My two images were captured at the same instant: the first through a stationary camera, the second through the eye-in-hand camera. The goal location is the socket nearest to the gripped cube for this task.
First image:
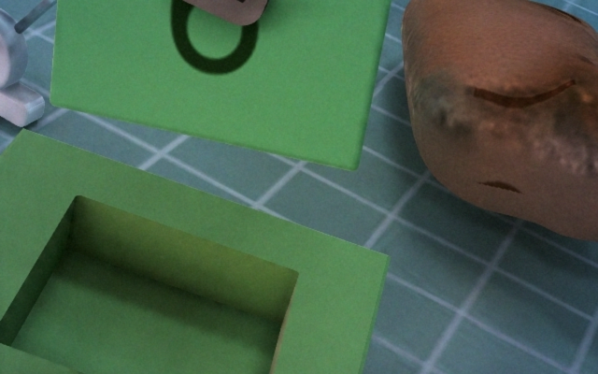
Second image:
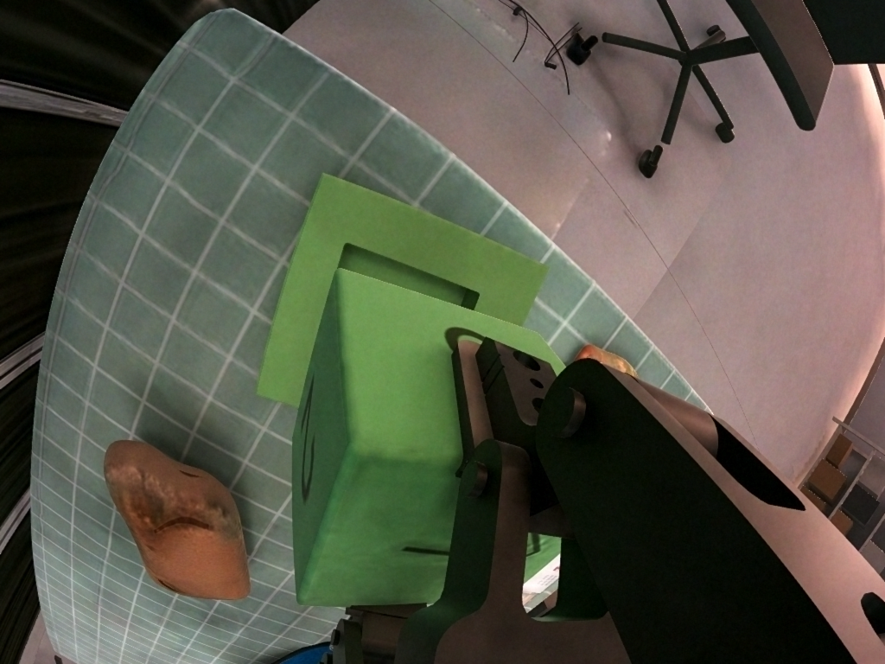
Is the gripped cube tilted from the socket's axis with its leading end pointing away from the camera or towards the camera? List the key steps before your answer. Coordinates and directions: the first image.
If it were straight, the gripped cube would be seen about 59° from end-on
It's seen about 71° from end-on
Its tail end leans 71 - 59 = 12° away from the camera, so its leading end points towards the camera
Answer: Towards

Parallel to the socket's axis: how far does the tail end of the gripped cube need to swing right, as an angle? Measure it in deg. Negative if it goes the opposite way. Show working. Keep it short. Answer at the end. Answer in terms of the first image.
Leading end at [227, 94]
10 mm back along its center line: [233, 56]
If it were straight, that would be at [236, 60]
The difference has a component of 4.4 px left
At about 4.07 px/mm, that's 4.4 / 4.07 = 1.1 mm
Its tail end leans asin(1.1 / 10) = 6° that way, so its leading end points right
Answer: 6

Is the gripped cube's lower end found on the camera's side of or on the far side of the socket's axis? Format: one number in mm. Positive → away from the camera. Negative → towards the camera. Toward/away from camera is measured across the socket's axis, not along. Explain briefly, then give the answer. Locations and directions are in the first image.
The first image: leading end at [227, 94], socket at [159, 303]
The second image: leading end at [411, 386], socket at [393, 331]
Let g be the gap along the axis, d the offset away from the first image's camera, and s the offset to the right in the first image
s ≈ 3.7 mm
In the first image it looks 54.5 mm out along the axis: 0.75 g + 0.66 d = 54.5
In the second image it looks 19.5 mm out along the axis: 0.35 g + 0.83 d - 0.43 s = 19.5
Solving: g = 80.0 mm, d = -8.3 mm
Answer: -8.3
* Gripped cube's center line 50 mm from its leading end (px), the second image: [451, 511]
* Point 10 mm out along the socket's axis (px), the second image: [395, 338]
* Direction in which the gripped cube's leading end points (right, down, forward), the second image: [-0.26, -0.53, 0.81]
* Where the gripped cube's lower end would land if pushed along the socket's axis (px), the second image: [390, 314]
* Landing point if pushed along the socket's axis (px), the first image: [166, 326]
